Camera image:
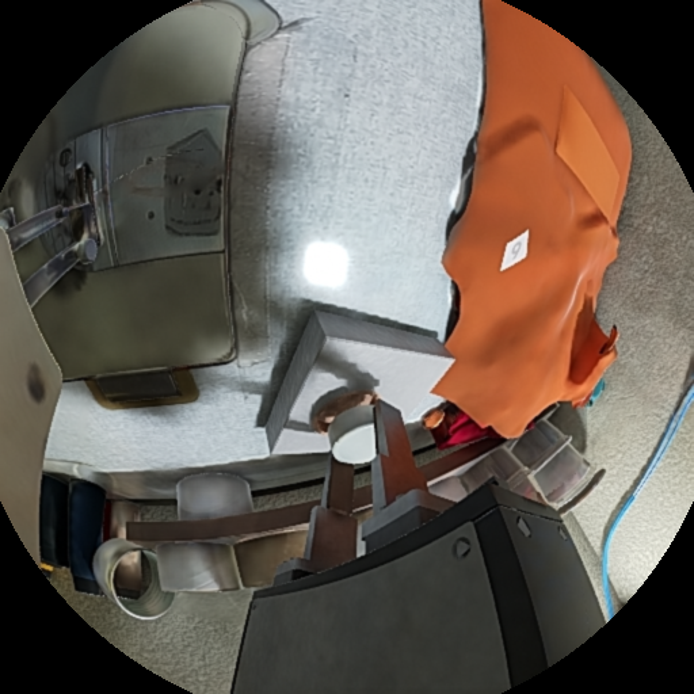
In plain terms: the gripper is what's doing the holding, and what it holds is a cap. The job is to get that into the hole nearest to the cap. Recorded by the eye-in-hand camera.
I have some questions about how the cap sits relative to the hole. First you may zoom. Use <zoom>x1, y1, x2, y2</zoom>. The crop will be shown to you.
<zoom>290, 350, 430, 490</zoom>
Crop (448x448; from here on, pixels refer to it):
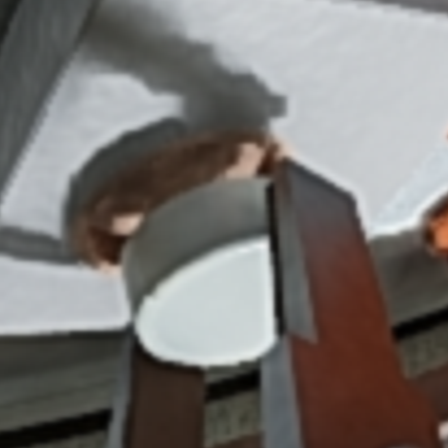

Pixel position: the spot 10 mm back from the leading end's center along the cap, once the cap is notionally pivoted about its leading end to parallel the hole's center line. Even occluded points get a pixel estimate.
(241, 286)

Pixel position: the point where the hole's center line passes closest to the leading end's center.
(207, 255)

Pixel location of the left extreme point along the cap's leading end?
(124, 279)

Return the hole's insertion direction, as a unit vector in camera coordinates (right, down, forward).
[-0.34, -0.63, 0.70]

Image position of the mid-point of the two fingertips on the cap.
(233, 269)

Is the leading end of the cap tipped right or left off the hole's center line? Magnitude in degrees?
5 deg right

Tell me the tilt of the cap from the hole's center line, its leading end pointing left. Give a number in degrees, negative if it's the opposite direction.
-5

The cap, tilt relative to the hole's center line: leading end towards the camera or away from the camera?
away

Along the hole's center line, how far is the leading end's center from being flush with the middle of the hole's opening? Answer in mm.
11.5 mm

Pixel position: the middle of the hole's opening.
(187, 210)

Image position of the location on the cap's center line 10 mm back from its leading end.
(235, 284)

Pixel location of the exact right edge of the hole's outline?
(282, 168)

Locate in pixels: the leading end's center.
(222, 245)

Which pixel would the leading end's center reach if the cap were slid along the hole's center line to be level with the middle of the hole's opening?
(201, 200)

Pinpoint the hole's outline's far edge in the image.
(208, 253)

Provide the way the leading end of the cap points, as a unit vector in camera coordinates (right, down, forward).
[-0.23, -0.56, 0.80]
